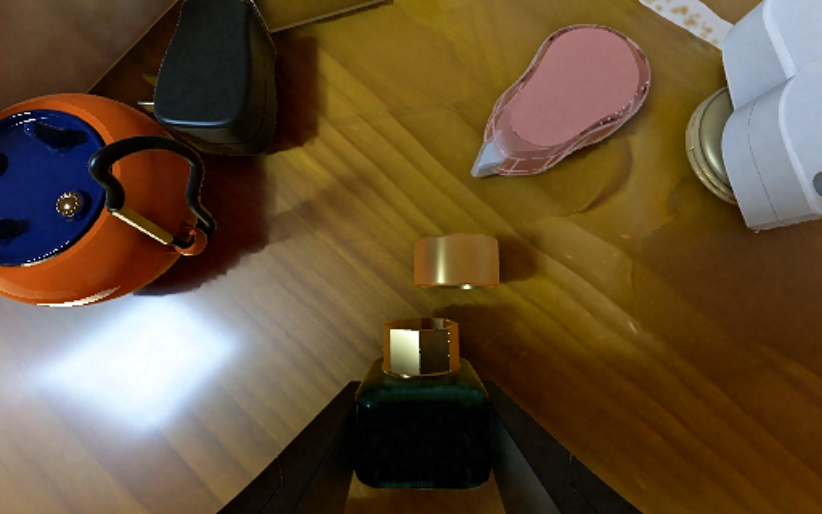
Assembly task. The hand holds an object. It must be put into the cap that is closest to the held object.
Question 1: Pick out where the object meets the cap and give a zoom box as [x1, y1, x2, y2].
[300, 194, 620, 514]
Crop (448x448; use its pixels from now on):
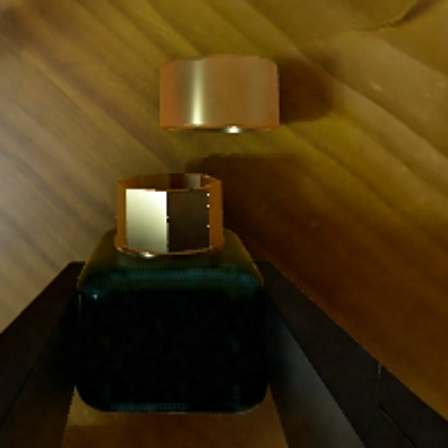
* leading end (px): (168, 179)
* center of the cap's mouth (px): (218, 129)
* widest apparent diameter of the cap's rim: 106 px
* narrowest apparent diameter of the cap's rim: 5 px
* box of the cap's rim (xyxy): [166, 127, 271, 132]
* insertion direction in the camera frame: [0.01, -0.99, 0.15]
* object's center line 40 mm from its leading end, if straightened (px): (166, 358)
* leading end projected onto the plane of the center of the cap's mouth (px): (168, 128)
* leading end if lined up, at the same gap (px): (218, 178)
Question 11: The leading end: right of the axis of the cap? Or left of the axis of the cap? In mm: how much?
left, 13 mm
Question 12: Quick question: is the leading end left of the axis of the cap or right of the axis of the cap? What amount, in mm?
left, 13 mm
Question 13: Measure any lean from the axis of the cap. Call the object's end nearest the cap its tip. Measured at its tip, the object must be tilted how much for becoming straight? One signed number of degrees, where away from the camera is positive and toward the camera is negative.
+4°
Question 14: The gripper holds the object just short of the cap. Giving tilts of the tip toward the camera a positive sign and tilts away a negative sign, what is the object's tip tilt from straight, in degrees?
+4°
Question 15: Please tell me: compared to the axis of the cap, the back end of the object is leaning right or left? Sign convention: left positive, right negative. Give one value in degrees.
-1
